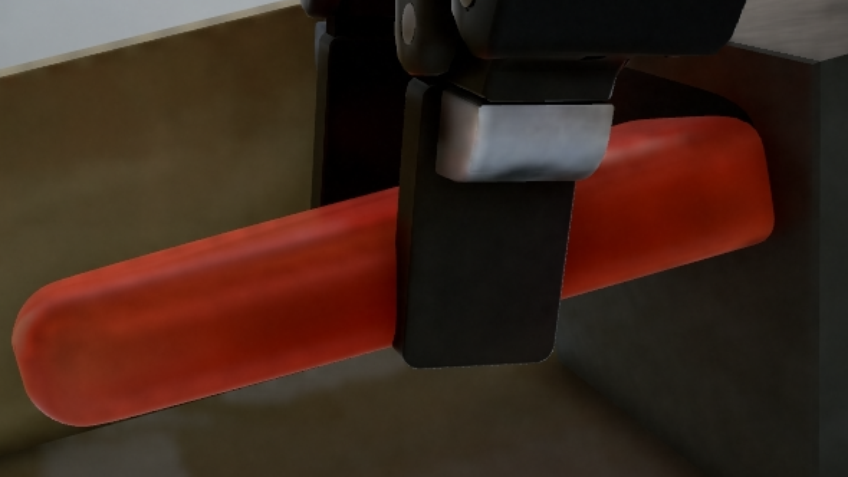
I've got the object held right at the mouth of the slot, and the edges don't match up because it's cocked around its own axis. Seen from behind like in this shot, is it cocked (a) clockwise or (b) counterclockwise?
b

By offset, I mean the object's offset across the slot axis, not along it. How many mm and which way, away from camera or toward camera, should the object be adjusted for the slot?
3.5 mm away from the camera.

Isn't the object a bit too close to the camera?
Yes

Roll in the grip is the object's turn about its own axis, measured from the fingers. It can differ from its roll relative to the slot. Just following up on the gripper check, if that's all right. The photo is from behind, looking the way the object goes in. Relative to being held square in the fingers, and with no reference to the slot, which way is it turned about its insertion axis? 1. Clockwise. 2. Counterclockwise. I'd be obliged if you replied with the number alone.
2

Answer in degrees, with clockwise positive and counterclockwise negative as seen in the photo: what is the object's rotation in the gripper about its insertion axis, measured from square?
-12°

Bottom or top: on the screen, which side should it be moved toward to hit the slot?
top

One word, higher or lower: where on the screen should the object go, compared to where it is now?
higher
